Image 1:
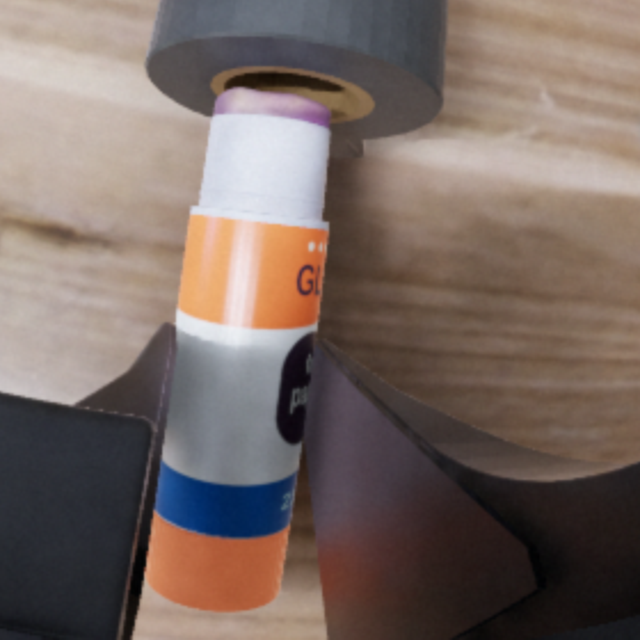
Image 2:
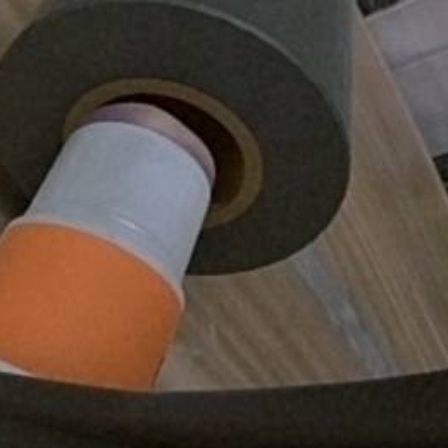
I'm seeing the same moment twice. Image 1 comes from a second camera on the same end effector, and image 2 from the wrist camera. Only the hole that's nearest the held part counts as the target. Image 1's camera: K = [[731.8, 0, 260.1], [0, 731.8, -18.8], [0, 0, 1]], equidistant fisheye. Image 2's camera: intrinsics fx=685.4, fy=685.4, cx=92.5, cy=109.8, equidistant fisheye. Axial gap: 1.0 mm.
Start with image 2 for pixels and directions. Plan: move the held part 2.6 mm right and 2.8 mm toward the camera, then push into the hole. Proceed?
No. That move goes the wrong way. Tilt the held part's rear end 2.8° right and 7.2° toward the camera, pivoting on its leading end. Move the held part 2.6 mm right and 2.8 mm away from the camera. Then guide it straight in.
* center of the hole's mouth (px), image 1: (292, 97)
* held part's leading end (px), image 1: (273, 98)
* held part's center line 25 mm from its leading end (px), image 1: (259, 219)
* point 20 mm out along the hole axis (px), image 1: (278, 192)
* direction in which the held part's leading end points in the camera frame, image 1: [0.12, -0.93, 0.34]
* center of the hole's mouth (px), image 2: (160, 161)
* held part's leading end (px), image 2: (147, 149)
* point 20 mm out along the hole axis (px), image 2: (126, 255)
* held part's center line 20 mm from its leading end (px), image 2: (102, 250)
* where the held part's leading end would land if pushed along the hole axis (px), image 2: (149, 145)
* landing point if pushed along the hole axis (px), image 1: (274, 93)
